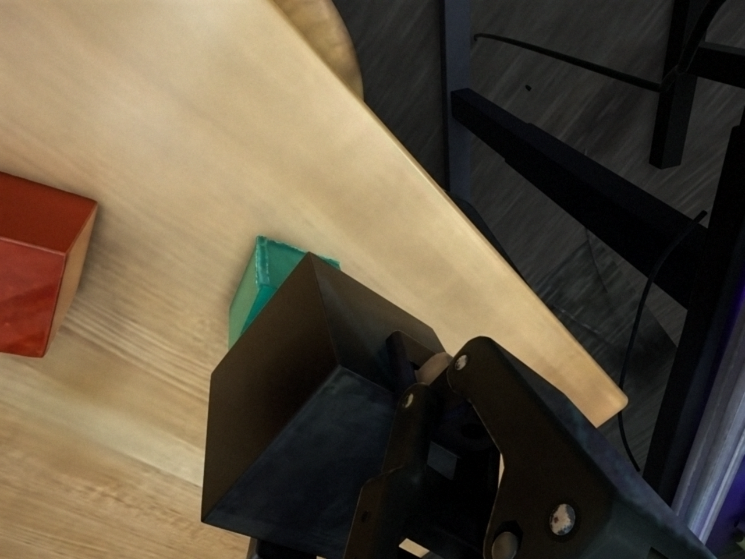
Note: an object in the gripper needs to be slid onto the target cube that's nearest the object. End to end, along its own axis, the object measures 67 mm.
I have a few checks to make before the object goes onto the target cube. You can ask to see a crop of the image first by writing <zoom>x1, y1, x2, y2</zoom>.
<zoom>90, 139, 510, 559</zoom>
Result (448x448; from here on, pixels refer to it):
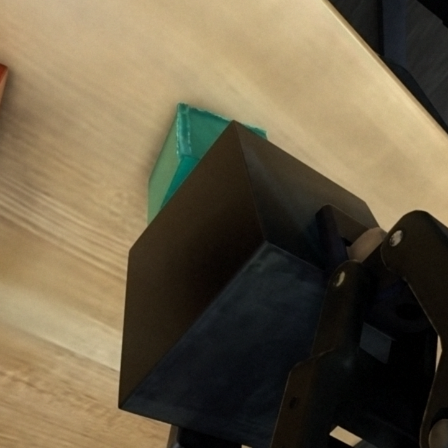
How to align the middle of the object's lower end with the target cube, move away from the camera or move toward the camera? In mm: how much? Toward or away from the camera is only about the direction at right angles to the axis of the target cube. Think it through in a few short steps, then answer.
Leading end at (251, 225), target cube at (213, 211)
Gap along the axis ≈ 20.7 mm
Pushed straight on, it lands at (243, 194)
Its miss has a component of 10.7 px toward the camera
Scale that way ≈ 1.93 px/mm
Offset = 10.7 / 1.93 = 5.5 mm
So: Away, 5.5 mm
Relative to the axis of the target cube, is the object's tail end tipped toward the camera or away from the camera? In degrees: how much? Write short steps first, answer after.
Leading end at (251, 225)
50 mm back along its center line: (273, 321)
If it were straight, that would be at (274, 324)
The difference has a component of 2.8 px toward the camera
At about 2.22 px/mm, that's 2.8 / 2.22 = 1.3 mm
Its tail end leans asin(1.3 / 50) = 1° that way, so its leading end points away from the camera
So: Toward, 1 deg
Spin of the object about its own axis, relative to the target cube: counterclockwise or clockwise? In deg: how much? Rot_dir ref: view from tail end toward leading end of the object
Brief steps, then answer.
Across its leading end, its midline runs from (201, 282) to (304, 162)
Matched to the target cube, that would run from (218, 288) to (287, 154)
So it's rolled about 14° clockwise
So: Clockwise, 14 deg
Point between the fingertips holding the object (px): (278, 288)
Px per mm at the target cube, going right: 2.4
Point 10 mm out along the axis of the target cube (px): (216, 226)
